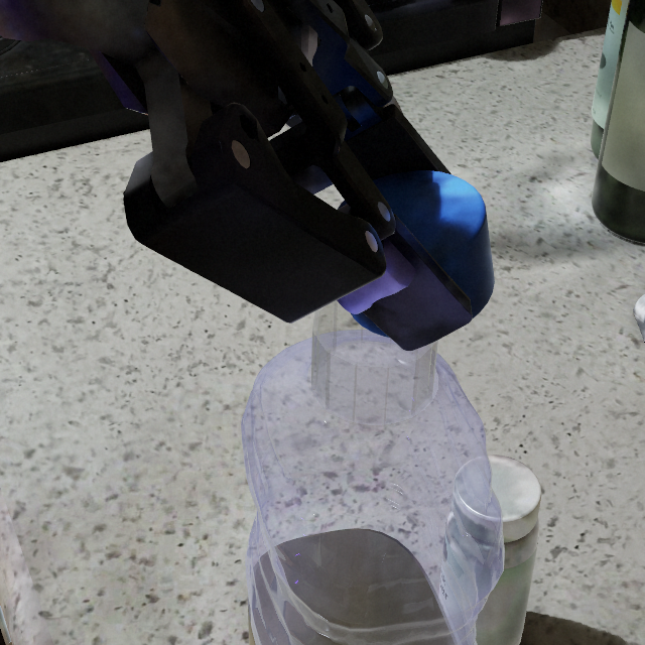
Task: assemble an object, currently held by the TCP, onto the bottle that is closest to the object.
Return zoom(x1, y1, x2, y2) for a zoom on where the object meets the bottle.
zoom(230, 120, 570, 460)
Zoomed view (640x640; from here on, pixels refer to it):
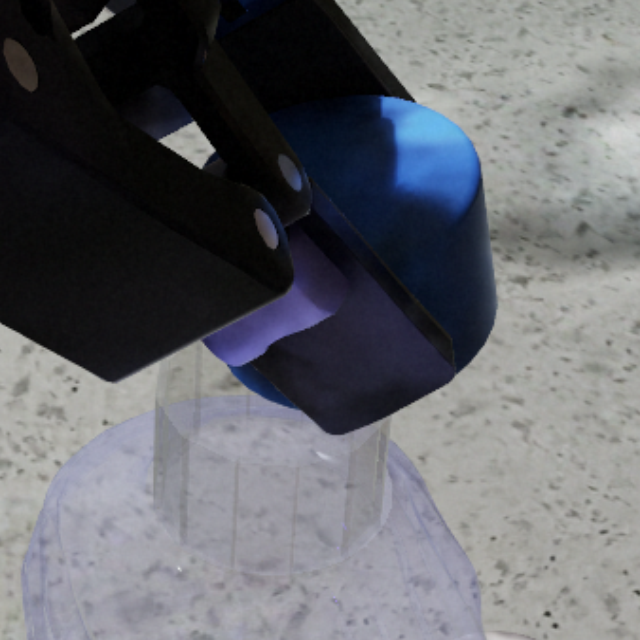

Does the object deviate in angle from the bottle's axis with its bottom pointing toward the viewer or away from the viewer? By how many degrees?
Away, 3 deg

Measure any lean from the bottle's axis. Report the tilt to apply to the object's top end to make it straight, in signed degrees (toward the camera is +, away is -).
-3°

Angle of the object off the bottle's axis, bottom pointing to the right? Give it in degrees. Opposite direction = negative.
11

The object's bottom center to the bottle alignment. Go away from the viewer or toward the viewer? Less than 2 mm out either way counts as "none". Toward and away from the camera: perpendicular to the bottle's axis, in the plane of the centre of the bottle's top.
Toward

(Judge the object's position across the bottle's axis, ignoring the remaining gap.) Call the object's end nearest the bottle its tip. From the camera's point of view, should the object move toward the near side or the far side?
Toward the near side.

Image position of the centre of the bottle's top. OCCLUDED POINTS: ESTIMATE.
[274, 386]

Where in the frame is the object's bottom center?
[357, 321]

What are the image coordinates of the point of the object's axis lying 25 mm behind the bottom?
[334, 190]

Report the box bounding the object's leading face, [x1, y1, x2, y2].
[218, 231, 497, 418]

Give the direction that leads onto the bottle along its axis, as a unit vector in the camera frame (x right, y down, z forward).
[-0.02, 0.76, 0.65]

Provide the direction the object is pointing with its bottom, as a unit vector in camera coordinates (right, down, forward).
[0.18, 0.73, 0.66]

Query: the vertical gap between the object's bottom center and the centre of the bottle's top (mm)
9.0 mm

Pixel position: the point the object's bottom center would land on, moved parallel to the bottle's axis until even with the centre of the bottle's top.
[353, 367]

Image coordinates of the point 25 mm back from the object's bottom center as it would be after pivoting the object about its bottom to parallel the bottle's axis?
[369, 183]

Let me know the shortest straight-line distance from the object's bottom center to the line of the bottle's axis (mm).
12.9 mm
